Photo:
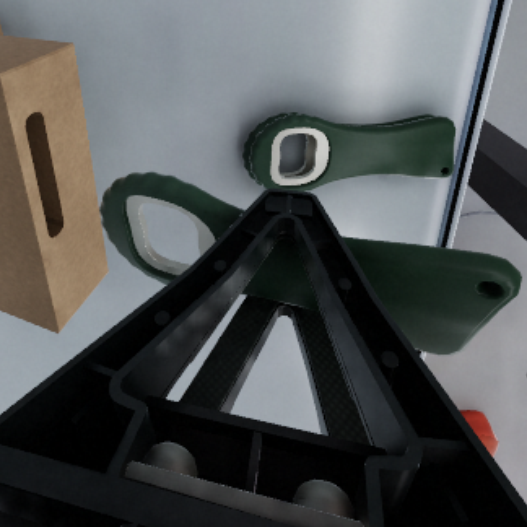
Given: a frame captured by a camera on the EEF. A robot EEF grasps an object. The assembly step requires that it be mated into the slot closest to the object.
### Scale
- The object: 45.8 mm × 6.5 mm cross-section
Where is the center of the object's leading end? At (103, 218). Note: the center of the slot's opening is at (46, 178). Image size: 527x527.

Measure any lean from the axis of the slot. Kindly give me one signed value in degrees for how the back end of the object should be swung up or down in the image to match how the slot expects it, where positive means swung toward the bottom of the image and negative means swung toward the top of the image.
+2°

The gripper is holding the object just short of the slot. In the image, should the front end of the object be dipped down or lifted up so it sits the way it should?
up

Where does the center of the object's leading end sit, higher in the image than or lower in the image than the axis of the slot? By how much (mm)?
8 mm lower

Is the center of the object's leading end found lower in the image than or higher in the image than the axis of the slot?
Lower

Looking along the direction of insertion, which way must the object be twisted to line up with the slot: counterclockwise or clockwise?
clockwise

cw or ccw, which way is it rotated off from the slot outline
ccw

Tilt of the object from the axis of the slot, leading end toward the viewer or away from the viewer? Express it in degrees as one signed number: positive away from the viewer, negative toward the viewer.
+1

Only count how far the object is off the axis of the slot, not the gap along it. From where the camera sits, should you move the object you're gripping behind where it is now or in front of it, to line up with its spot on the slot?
In front
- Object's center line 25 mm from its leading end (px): (173, 235)
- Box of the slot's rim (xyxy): [25, 112, 63, 236]
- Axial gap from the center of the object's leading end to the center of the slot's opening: 22 mm
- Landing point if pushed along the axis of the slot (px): (48, 203)
